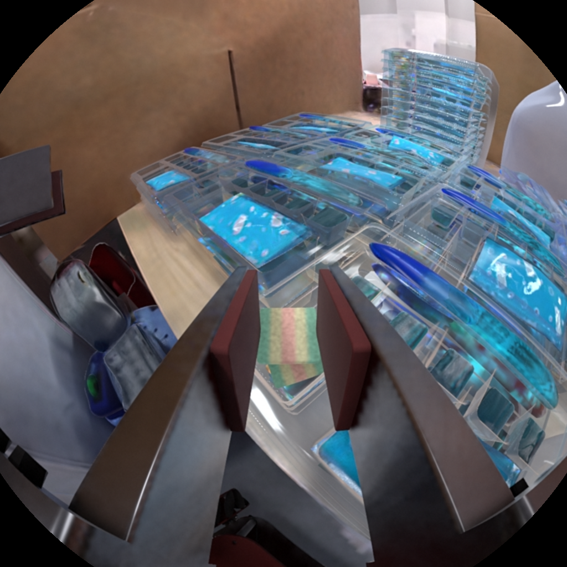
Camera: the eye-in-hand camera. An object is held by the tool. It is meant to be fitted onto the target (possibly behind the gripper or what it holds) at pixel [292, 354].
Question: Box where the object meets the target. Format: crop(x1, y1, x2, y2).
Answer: crop(210, 270, 340, 400)
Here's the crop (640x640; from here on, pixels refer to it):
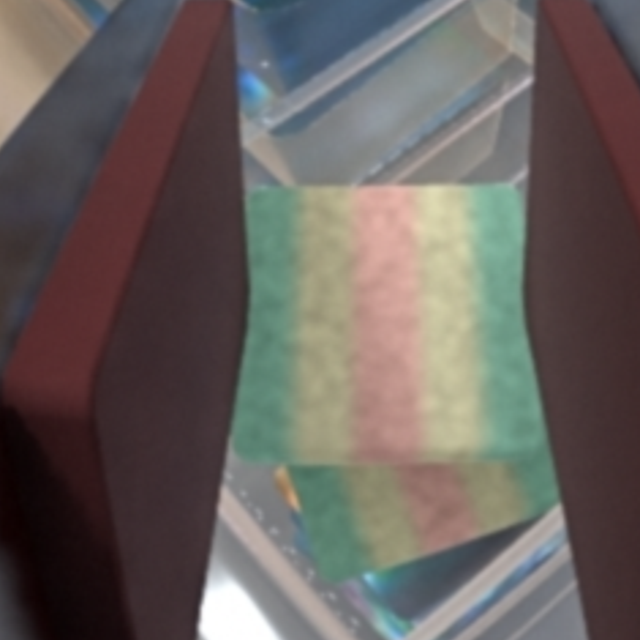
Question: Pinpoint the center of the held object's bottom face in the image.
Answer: [386, 327]
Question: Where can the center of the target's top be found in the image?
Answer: [406, 418]
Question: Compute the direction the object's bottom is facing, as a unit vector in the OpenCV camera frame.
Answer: [0.01, 0.66, 0.75]
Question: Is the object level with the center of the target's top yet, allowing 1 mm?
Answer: No
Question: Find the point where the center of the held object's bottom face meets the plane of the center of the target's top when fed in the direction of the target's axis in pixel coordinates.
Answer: [398, 398]
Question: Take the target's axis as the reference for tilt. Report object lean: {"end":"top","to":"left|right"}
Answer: {"end":"top","to":"right"}
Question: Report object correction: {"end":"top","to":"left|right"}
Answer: {"end":"top","to":"left"}
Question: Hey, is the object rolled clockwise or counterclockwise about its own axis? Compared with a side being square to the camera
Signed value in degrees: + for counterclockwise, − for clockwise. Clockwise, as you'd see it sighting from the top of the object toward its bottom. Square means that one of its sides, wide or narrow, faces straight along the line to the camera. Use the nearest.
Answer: 2
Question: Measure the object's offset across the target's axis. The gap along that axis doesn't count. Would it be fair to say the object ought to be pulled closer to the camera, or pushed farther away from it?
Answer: pulled
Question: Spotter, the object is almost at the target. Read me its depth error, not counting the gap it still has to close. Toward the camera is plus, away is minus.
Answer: -2 mm
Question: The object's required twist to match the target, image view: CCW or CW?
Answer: CCW
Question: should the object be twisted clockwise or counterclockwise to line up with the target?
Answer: counterclockwise
